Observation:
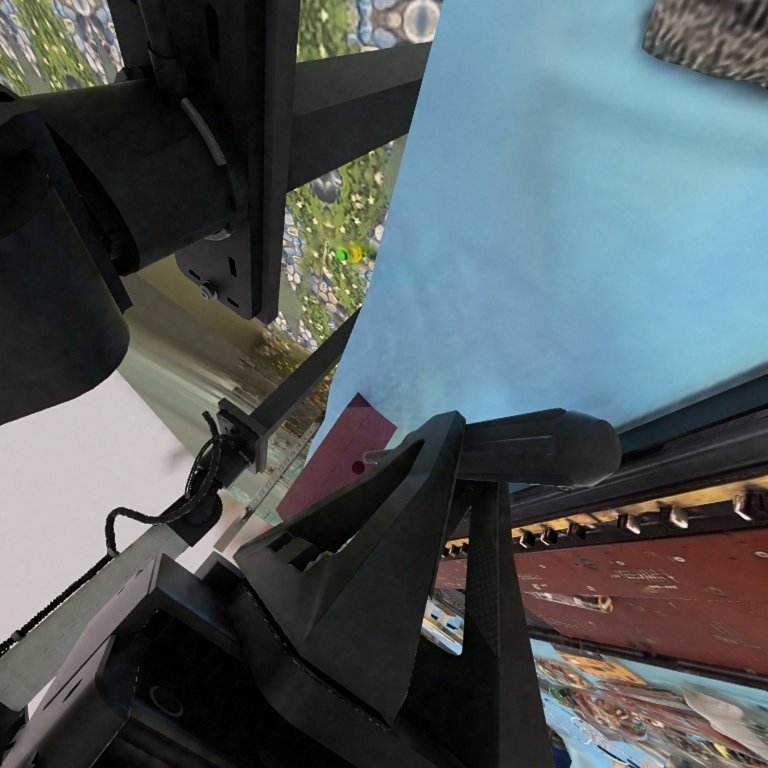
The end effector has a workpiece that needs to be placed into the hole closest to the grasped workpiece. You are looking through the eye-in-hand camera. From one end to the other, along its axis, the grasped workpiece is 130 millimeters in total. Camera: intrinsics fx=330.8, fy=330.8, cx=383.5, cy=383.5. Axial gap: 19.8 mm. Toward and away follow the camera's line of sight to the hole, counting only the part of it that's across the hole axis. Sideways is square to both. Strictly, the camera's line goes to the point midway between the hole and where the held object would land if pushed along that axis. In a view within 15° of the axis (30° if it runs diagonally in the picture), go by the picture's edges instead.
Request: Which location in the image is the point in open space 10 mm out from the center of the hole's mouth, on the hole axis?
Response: (365, 470)

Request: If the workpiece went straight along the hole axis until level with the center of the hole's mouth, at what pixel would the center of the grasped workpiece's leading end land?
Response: (353, 453)

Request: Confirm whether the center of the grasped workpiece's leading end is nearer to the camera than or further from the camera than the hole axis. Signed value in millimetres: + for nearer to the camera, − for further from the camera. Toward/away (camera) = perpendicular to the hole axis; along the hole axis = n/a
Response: 6.6

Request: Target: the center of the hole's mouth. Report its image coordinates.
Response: (358, 467)

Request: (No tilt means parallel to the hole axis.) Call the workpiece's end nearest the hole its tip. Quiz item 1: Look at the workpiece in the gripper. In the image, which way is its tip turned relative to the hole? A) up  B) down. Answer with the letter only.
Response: B

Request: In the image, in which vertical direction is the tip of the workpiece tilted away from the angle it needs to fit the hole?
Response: Down

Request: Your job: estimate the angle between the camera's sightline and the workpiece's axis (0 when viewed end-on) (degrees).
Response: 25

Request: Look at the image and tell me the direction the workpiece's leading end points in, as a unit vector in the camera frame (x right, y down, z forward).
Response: [-0.47, 0.21, 0.85]

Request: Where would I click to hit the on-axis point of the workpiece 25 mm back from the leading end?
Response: (388, 456)

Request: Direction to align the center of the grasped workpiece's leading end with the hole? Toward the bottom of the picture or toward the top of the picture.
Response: down

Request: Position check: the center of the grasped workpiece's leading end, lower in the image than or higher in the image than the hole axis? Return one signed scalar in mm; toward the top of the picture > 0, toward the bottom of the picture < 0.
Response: 7.0

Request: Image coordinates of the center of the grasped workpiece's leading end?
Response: (366, 457)
